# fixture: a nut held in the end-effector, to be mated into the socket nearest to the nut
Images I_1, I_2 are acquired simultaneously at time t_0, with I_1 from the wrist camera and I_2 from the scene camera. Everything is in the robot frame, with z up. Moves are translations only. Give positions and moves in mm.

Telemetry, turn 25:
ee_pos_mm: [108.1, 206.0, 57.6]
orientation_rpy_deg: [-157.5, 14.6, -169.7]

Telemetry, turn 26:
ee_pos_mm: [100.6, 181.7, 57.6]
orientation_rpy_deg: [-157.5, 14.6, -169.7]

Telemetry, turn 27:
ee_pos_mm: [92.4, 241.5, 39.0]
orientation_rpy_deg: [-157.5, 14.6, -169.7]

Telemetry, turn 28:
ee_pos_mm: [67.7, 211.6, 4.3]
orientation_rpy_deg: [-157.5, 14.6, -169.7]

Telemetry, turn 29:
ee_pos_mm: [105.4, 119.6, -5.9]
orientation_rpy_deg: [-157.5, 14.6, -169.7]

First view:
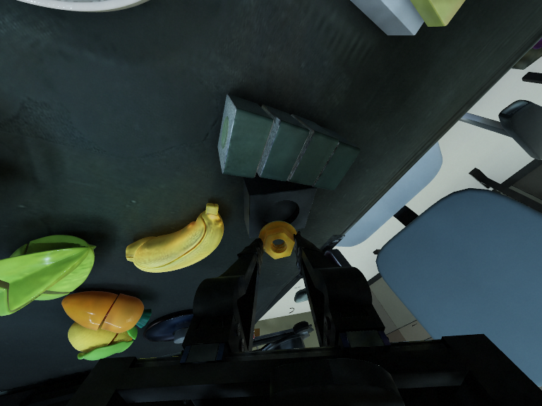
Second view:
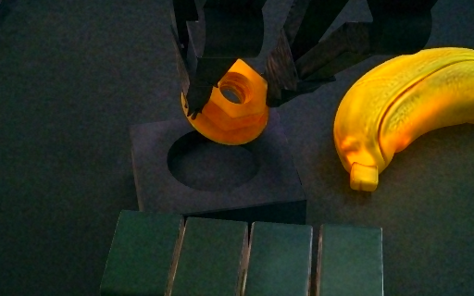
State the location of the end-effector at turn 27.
[92.4, 241.5, 39.0]
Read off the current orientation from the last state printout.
[-157.5, 14.6, -169.7]
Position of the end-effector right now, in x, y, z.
[105.4, 119.6, -5.9]
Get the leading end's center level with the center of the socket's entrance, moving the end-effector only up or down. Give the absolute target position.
[105.4, 119.6, -20.9]
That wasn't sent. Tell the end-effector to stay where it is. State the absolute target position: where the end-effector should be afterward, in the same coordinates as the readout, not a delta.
[105.4, 119.6, -5.9]
